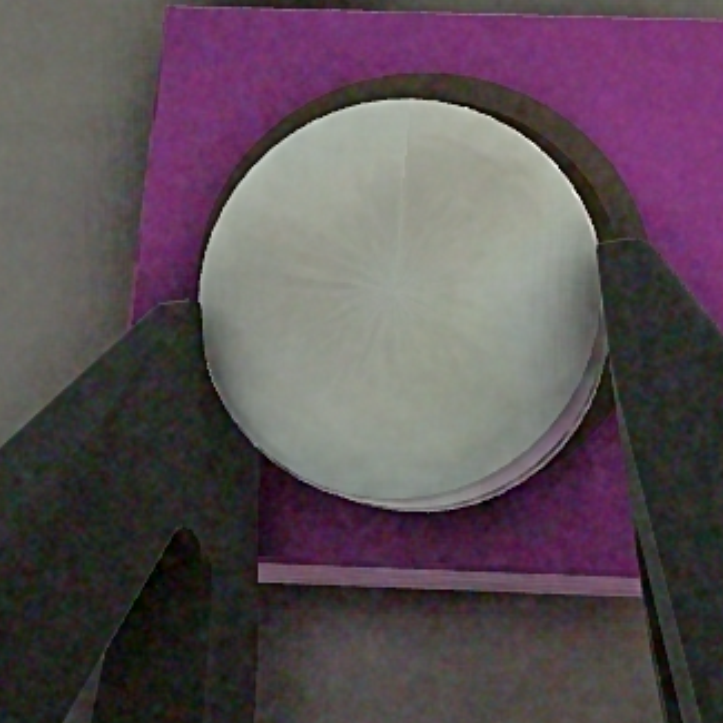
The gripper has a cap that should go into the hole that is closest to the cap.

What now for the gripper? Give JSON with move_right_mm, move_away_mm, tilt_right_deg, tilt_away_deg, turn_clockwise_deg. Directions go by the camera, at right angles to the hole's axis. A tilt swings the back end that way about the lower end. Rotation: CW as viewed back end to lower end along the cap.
{"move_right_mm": 0.2, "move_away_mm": 5.1, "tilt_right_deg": 8, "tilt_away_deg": 8, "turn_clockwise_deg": 0}

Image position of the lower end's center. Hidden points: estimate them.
(420, 323)

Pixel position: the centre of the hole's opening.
(424, 273)

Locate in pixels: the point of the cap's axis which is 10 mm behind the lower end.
(398, 297)

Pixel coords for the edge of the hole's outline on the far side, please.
(429, 98)

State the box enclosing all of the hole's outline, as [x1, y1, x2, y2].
[228, 98, 621, 468]

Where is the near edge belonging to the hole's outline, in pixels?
(419, 468)

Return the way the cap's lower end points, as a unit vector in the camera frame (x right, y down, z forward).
[0.17, 0.19, 0.97]

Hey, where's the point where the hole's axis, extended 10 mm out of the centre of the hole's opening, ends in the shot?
(426, 223)

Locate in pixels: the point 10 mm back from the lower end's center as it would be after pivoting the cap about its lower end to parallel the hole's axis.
(421, 276)
